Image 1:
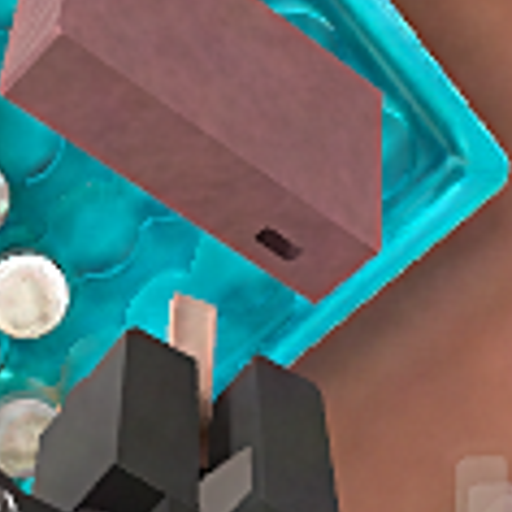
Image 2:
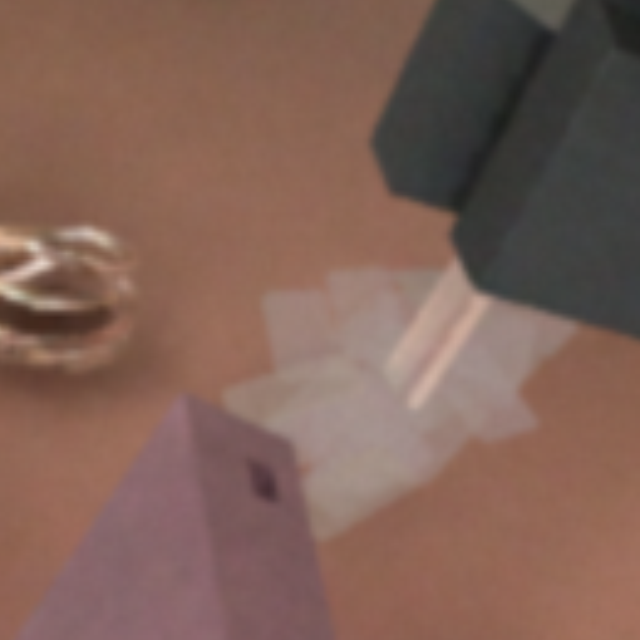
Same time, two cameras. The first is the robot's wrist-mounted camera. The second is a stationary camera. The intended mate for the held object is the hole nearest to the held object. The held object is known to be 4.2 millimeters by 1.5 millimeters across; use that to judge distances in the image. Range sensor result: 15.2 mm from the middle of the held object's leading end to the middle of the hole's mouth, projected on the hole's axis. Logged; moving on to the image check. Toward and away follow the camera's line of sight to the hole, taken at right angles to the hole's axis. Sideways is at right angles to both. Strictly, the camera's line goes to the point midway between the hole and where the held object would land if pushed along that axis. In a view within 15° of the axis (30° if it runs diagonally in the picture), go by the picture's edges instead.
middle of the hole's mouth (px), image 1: (278, 244)
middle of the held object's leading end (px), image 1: (193, 303)
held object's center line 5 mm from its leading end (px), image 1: (191, 339)
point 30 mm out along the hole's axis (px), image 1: (264, 462)
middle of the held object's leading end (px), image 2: (399, 391)
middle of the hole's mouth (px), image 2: (263, 481)
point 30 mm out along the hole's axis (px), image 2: (492, 155)
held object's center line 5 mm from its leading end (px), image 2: (437, 334)
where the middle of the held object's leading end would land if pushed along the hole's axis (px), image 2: (283, 553)
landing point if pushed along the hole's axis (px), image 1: (204, 199)
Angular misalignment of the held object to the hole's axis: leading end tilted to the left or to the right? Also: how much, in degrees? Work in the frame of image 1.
2 deg left
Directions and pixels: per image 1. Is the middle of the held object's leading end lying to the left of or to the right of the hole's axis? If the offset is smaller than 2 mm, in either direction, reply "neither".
left
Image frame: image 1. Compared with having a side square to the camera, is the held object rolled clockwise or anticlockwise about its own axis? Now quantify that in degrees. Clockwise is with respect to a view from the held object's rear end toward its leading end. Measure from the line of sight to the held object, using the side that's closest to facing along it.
Unclear from this view: somewhere between 41 deg clockwise and 9 deg clockwise. I'd look again from closer, or from another side.
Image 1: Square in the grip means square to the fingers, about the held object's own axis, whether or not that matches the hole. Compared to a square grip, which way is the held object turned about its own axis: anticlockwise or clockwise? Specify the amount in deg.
Hard to tell from this view: probably between 6 deg anticlockwise and 38 deg anticlockwise. A closer look or another angle would help.
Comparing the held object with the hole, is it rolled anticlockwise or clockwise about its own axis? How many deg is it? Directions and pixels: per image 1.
Unclear from this view: probably between 0 deg and 32 deg anticlockwise. I'd look again from closer, or from another side.
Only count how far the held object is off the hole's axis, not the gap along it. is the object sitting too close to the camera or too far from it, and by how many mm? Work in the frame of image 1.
too close to the camera, 5.1 mm
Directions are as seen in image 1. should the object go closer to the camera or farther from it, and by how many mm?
farther from the camera, 5.1 mm
